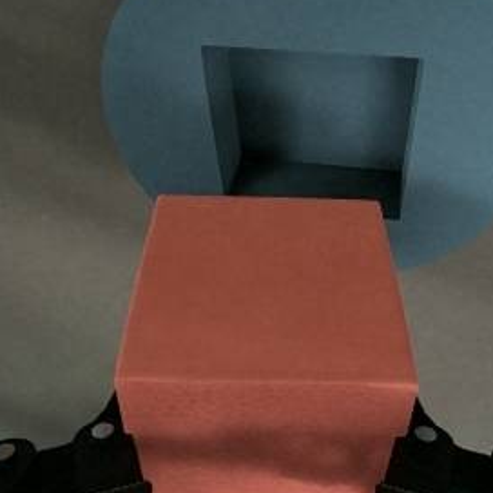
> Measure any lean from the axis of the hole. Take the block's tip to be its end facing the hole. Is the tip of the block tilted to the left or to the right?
The tip is tilted to the left.
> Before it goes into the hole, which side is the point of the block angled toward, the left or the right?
It's angled toward the left.
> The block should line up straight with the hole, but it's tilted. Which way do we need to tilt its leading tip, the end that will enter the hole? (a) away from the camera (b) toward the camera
b
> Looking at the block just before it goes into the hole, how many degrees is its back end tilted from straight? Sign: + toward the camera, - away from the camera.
+8.1°
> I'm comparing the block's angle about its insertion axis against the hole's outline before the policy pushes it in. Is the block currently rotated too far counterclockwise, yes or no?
No.
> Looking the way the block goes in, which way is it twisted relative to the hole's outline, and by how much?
Clockwise, 3.4°
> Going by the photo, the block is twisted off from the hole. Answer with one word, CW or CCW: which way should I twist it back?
CCW
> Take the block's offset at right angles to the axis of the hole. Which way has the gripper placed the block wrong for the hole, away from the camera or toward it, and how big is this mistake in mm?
Away from the camera, 28.8 mm.
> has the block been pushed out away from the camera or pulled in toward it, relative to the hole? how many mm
pushed out away from the camera, 28.8 mm
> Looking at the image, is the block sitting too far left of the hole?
Yes
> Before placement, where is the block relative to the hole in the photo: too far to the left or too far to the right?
It's too far to the left.
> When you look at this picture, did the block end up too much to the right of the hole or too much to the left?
left
